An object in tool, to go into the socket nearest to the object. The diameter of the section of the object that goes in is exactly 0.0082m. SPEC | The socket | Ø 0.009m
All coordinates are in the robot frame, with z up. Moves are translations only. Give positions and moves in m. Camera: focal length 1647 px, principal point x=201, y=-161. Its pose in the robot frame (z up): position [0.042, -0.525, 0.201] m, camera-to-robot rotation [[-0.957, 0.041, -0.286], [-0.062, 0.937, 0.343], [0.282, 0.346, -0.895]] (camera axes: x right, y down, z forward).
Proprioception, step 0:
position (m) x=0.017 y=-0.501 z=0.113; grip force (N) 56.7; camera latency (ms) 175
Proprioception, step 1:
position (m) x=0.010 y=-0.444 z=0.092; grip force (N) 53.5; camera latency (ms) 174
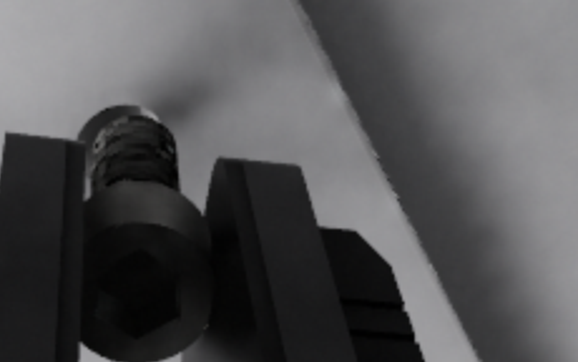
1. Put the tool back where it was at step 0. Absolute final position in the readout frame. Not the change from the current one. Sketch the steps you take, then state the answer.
Now at x=0.010 y=-0.444 z=0.092
Move by x=0.007 y=-0.057 z=0.021
x: 0.010 + 0.007 = 0.017
y: -0.444 - 0.057 = -0.501
z: 0.092 + 0.021 = 0.113
So: x=0.017 y=-0.501 z=0.113

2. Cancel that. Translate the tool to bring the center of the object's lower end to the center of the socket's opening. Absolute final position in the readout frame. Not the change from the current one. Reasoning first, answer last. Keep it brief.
Now at x=0.010 y=-0.444 z=0.092
Move by x=0.000 y=0.003 z=-0.006
x: 0.010 + 0.000 = 0.010
y: -0.444 + 0.003 = -0.441
z: 0.092 - 0.006 = 0.086
So: x=0.010 y=-0.441 z=0.086
